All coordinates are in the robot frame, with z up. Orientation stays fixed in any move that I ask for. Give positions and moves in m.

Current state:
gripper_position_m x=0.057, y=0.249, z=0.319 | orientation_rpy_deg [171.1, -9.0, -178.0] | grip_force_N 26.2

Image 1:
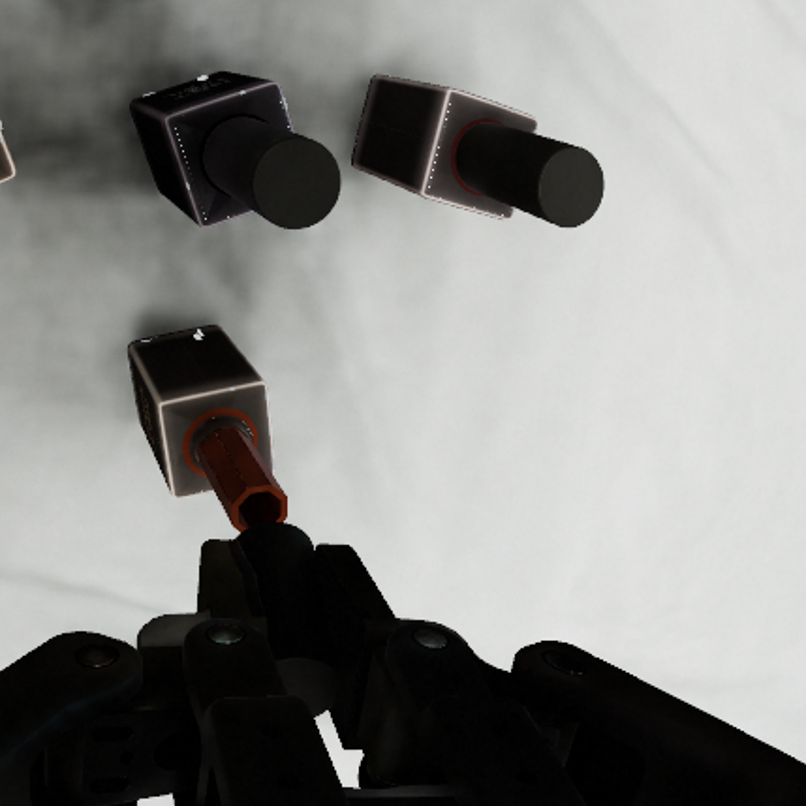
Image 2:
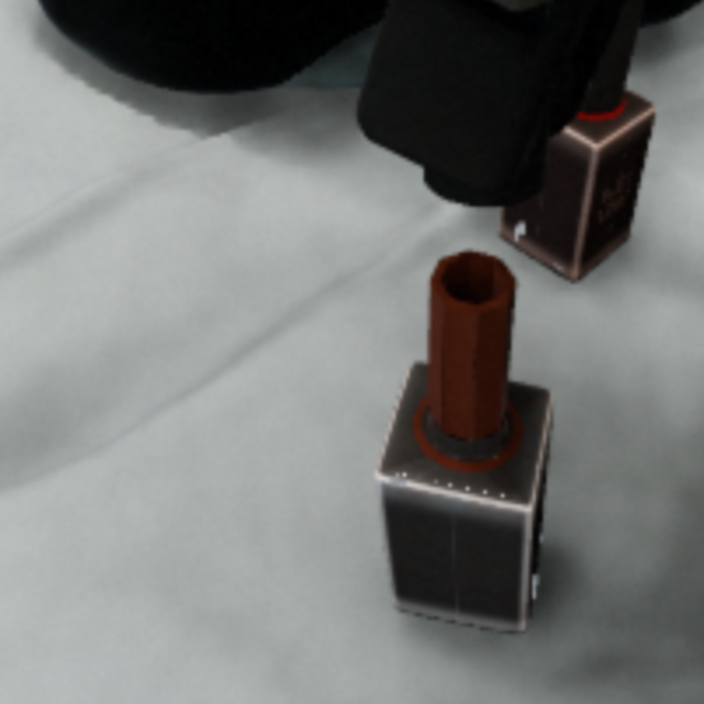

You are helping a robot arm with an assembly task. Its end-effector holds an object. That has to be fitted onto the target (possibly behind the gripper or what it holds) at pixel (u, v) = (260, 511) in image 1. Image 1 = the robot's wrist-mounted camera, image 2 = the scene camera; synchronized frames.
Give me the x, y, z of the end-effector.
x=0.057, y=0.249, z=0.319
